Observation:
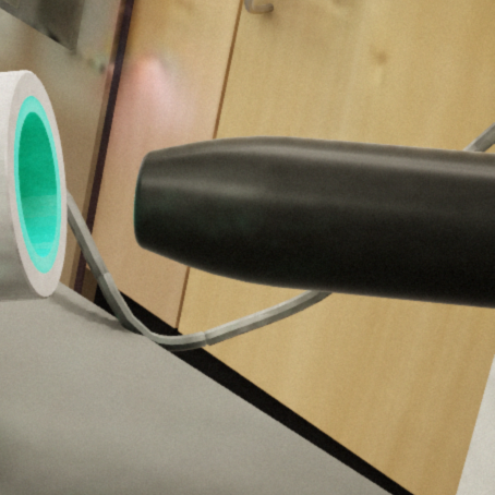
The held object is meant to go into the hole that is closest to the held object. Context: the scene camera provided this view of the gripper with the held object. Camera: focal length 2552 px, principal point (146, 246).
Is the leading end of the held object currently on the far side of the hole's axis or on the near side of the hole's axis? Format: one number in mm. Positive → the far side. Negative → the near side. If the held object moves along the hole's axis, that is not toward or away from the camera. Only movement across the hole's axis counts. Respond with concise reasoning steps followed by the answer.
Leading end at (140, 199), hole at (38, 184)
Gap along the axis ≈ 26.9 mm
Pushed straight in, it lands at (40, 206)
Its miss has a component of 0.2 px to the far side
Scale that way ≈ 0.98 px/mm
Offset = 0.2 / 0.98 = 0.2 mm
=> +0.2
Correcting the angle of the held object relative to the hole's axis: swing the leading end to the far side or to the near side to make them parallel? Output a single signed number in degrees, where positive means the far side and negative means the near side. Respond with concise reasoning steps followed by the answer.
If it were straight, the held object would be seen about 78° from end-on
It's seen about 80° from end-on
Its back end leans 80 - 78 = 2° to the far side, so its leading end points to the near side
=> +2
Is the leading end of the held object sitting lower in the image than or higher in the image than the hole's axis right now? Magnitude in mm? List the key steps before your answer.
Leading end at (140, 199), hole at (38, 184)
Gap along the axis ≈ 26.9 mm
Pushed straight in, it lands at (40, 206)
Its miss has a component of 22.3 px toward the bottom of the picture
Scale that way ≈ 3.84 px/mm
Offset = 22.3 / 3.84 = 5.8 mm
=> Lower, 5.8 mm
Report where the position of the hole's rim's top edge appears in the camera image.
(32, 111)
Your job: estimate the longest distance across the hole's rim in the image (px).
146 px
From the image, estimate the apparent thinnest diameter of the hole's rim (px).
37 px
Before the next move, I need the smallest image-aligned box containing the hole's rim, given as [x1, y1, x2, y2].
[18, 111, 57, 256]
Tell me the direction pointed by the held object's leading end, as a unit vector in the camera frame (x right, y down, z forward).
[-0.98, -0.09, 0.16]
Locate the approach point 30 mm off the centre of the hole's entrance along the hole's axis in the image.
(150, 175)
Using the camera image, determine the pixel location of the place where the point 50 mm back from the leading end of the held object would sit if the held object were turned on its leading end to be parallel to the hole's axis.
(332, 184)
